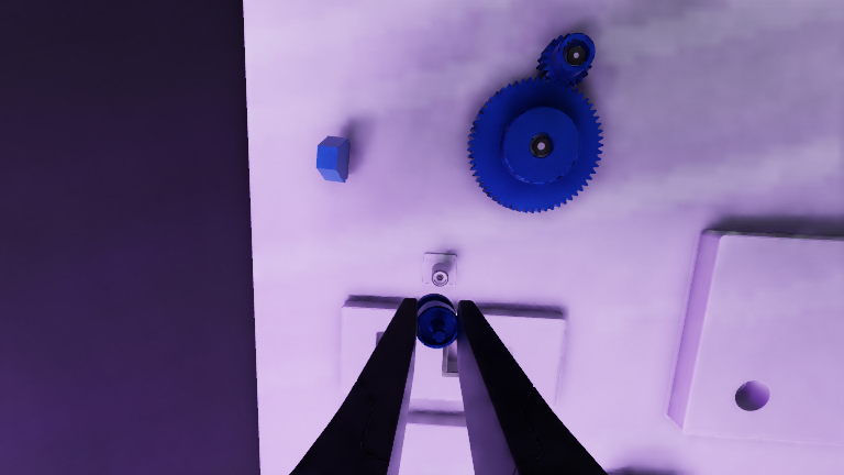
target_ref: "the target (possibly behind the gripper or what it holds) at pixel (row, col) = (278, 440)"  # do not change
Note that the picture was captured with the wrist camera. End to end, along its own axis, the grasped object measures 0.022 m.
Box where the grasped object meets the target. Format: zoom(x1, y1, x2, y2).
zoom(360, 220, 500, 360)
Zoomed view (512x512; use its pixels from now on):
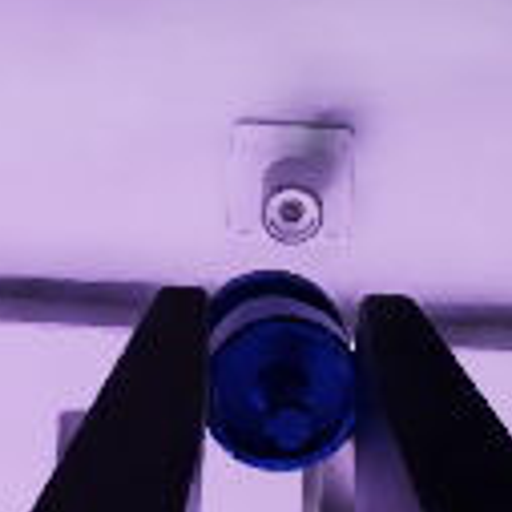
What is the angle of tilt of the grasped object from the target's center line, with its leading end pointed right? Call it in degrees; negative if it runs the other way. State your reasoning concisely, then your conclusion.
Leading end at (269, 342)
20 mm back along its center line: (287, 417)
If it were straight, that would be at (267, 438)
The difference has a component of 20.6 px right
At about 12.61 px/mm, that's 20.6 / 12.61 = 1.6 mm
Its rear end leans asin(1.6 / 20) = 5° that way, so its leading end points left
Answer: -5
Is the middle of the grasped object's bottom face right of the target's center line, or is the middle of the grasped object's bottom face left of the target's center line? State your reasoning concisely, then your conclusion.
Leading end at (269, 342), target at (292, 215)
Gap along the axis ≈ 49.9 mm
Pushed straight on, it lands at (271, 198)
Its miss has a component of 20.4 px left
Scale that way ≈ 7.58 px/mm
Offset = 20.4 / 7.58 = 2.7 mm
Answer: left
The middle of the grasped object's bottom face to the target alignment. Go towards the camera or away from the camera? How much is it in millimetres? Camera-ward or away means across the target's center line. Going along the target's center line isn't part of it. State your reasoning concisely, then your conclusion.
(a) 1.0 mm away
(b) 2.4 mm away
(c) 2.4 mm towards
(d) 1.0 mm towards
Leading end at (269, 342), target at (292, 215)
Gap along the axis ≈ 49.9 mm
Pushed straight on, it lands at (271, 198)
Its miss has a component of 17.8 px towards the camera
Scale that way ≈ 7.32 px/mm
Offset = 17.8 / 7.32 = 2.4 mm
Answer: b
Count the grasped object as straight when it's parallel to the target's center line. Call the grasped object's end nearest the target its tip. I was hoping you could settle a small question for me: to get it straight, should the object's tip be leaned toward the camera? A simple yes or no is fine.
Yes
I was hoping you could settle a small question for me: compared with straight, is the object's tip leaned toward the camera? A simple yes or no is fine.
No
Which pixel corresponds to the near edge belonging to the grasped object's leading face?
(267, 266)
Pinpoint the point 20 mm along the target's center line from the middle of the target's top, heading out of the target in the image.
(294, 264)
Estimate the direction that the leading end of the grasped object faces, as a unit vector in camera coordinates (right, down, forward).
[-0.04, -0.09, 1.00]
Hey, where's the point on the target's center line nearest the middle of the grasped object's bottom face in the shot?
(297, 366)
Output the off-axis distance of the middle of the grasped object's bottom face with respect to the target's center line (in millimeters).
3.6 mm
